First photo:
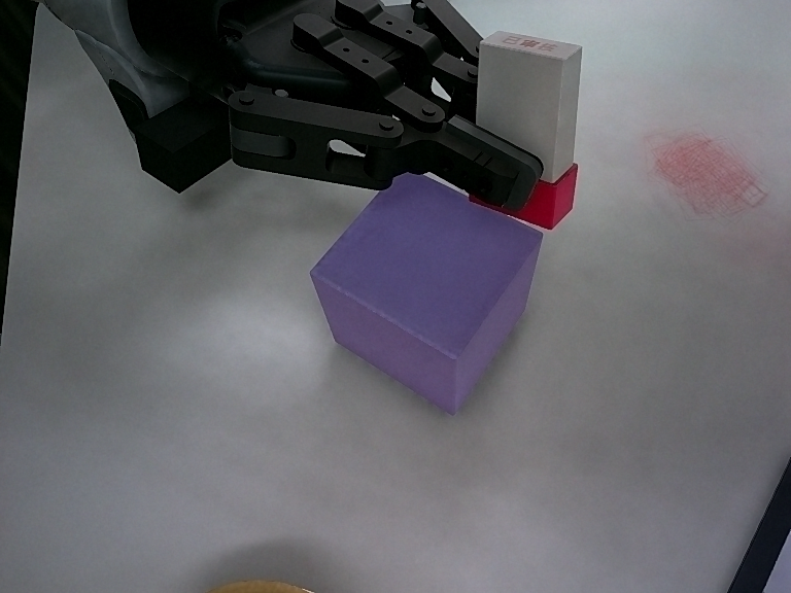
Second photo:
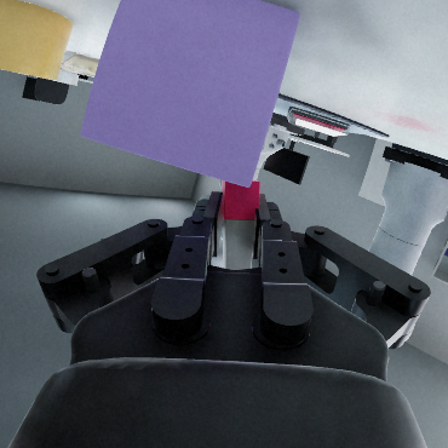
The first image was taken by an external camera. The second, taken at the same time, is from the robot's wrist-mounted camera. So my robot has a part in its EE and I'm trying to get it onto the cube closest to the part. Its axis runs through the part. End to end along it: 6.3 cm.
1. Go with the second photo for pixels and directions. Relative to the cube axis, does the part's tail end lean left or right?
right
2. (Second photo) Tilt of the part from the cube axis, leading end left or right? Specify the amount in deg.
left, 13.6°
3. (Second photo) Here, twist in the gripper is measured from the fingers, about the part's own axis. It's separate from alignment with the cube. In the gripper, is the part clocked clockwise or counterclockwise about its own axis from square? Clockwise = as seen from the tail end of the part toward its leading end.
clockwise
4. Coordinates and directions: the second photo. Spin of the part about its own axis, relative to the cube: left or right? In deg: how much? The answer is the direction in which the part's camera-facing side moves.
right, 2.8°
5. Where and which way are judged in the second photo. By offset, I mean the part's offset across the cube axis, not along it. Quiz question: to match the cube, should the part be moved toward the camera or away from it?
Toward it
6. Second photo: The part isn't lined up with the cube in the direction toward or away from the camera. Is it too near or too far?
Too far
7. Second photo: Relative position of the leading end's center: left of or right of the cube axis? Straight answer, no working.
right
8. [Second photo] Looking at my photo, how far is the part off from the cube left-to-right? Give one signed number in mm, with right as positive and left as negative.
+34.4 mm
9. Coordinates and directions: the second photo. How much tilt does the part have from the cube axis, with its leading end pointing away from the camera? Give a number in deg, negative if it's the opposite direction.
11.8
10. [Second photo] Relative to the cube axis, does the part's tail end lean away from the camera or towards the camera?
towards
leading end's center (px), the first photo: (519, 204)
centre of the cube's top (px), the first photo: (426, 252)
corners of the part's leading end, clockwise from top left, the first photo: (468, 200), (491, 180), (573, 208), (551, 231)
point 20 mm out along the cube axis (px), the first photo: (425, 223)
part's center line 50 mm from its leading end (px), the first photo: (527, 82)
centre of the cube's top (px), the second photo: (177, 151)
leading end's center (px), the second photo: (239, 179)
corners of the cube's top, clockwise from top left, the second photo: (78, 136), (138, 130), (242, 160), (250, 189)
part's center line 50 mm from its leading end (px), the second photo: (235, 265)
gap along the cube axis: 9.3 mm
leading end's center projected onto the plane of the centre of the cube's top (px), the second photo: (243, 164)
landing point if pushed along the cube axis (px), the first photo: (517, 218)
